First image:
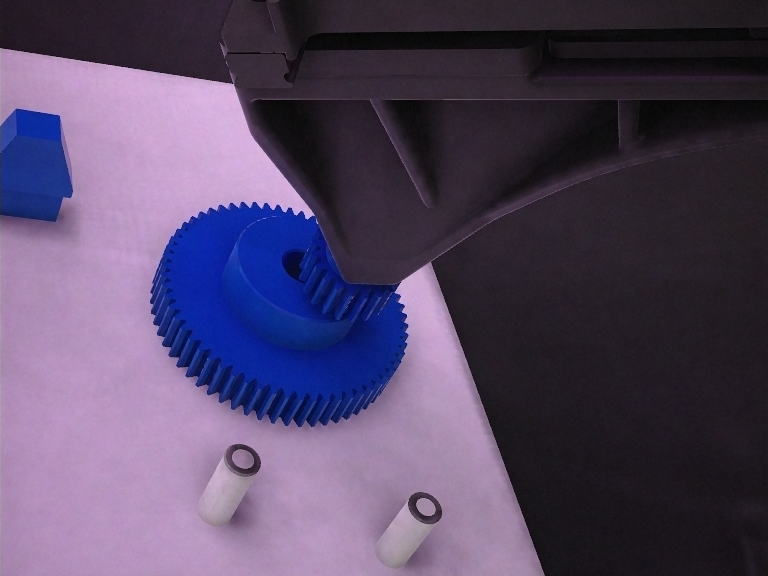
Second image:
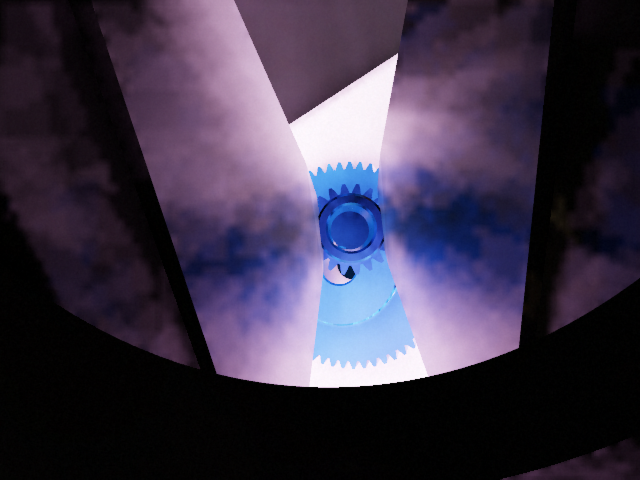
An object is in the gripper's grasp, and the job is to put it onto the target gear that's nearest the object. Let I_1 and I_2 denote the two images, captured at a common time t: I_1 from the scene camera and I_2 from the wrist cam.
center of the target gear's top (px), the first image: (304, 266)
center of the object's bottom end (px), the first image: (345, 280)
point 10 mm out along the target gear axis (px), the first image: (319, 237)
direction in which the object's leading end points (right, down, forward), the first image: [-0.32, 0.52, 0.80]
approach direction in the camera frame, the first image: [-0.38, 0.65, 0.65]
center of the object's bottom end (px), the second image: (349, 230)
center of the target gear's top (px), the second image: (338, 265)
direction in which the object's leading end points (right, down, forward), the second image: [0.05, 0.00, 1.00]
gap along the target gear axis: 5.2 mm
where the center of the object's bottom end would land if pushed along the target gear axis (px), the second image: (353, 231)
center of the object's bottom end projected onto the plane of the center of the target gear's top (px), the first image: (337, 295)
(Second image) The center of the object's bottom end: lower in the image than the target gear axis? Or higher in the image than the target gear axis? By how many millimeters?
higher, 9.6 mm
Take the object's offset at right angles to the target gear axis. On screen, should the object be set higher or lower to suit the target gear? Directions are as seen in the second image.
lower
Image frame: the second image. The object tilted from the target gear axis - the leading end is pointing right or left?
left
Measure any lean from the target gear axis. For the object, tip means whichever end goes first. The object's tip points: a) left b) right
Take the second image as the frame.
a
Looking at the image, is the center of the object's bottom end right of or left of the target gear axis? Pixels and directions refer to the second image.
right
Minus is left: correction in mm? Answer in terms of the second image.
-4.1 mm
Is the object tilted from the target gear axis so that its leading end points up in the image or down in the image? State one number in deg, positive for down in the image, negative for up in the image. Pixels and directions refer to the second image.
-1
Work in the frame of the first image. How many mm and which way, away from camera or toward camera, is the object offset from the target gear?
3.4 mm toward the camera.
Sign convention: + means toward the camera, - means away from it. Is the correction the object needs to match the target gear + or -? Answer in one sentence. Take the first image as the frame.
The correction is -.
